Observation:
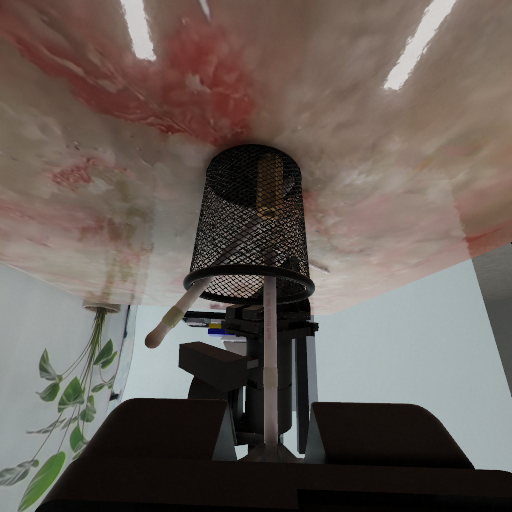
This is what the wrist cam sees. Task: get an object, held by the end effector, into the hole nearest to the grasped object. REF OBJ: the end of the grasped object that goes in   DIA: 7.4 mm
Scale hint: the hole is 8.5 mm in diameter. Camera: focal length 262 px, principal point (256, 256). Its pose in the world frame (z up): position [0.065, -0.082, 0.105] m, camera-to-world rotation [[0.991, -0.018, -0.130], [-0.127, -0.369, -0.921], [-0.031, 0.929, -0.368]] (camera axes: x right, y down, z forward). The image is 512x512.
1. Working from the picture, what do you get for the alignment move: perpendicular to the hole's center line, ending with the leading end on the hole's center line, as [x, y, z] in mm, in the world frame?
[-0.8, -4.9, 0.0]
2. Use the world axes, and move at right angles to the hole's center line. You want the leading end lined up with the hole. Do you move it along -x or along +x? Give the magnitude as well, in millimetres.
0.8 mm -x
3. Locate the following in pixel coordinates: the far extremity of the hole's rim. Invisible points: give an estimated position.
(269, 216)
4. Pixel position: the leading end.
(269, 248)
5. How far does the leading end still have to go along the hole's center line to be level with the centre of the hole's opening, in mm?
28.0 mm
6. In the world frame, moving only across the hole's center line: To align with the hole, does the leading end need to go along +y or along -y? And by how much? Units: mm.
4.9 mm -y
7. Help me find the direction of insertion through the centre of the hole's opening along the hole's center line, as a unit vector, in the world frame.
[0.00, 0.00, -1.00]
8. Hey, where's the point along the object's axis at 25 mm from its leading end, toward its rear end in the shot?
(269, 288)
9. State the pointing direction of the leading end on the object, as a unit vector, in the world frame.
[-0.01, 0.10, -1.00]
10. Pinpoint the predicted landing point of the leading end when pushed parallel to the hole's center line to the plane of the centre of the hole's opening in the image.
(270, 209)
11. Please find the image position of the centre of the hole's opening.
(269, 213)
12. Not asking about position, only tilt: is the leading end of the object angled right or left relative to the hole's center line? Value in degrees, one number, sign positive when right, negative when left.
-1
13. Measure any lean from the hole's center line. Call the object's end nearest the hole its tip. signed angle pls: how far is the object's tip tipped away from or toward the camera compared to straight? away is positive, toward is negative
-6°
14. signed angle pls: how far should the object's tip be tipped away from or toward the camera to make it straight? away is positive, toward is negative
+6°
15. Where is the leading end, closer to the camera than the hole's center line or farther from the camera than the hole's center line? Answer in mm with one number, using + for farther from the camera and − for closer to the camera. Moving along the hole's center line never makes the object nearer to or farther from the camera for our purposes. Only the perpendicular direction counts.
-4.9
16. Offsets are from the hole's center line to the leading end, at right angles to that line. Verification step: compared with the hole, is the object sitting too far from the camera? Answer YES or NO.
NO
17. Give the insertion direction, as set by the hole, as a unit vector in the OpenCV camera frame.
[0.03, -0.93, 0.37]
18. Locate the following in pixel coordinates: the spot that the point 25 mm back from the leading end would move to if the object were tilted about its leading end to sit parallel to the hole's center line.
(269, 287)
